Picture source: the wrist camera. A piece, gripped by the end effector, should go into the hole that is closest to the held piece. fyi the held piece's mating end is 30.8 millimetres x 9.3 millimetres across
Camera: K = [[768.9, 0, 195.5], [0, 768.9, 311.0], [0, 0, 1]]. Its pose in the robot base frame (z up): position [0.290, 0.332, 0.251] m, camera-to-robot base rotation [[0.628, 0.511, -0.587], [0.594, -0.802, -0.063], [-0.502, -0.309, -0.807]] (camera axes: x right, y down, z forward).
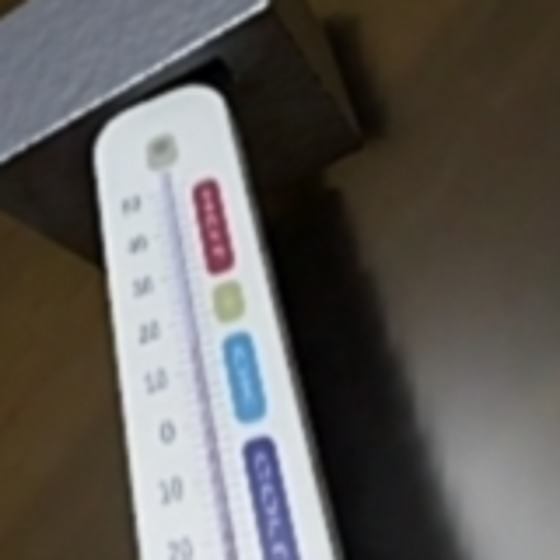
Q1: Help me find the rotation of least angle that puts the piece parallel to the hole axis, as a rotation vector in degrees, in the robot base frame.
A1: [2, 3, -1]
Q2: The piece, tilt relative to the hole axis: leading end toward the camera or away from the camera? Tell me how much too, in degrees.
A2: away, 4°
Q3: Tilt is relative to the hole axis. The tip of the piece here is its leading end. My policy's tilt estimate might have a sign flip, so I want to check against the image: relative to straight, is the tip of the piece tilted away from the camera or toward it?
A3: The tip is tilted away from the camera.
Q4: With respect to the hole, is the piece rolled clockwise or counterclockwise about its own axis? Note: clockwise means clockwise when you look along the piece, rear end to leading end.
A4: clockwise
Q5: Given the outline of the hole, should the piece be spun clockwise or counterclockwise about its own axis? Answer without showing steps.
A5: counterclockwise
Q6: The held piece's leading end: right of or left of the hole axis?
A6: left
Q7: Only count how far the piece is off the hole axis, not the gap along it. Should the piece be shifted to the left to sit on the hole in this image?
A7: No
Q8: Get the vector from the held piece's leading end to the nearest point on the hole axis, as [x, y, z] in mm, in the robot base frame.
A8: [0.9, 1.3, -0.9]
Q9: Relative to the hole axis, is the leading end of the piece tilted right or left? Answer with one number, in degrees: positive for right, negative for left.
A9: 1
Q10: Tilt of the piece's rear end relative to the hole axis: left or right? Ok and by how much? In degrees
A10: left, 1°
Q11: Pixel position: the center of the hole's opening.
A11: (166, 101)
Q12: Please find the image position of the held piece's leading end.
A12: (159, 110)
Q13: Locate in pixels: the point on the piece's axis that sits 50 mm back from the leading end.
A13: (193, 299)
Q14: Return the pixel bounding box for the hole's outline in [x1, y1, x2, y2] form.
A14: [101, 57, 235, 142]
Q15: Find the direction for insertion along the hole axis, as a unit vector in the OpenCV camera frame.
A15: [-0.18, -0.88, 0.45]
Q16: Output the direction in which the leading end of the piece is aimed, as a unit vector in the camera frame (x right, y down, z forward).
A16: [-0.15, -0.85, 0.51]
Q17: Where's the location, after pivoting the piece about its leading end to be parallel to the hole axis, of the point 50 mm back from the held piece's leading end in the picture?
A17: (199, 306)
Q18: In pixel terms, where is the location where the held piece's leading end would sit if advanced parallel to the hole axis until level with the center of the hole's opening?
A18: (158, 102)
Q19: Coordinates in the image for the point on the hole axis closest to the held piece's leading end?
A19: (167, 108)
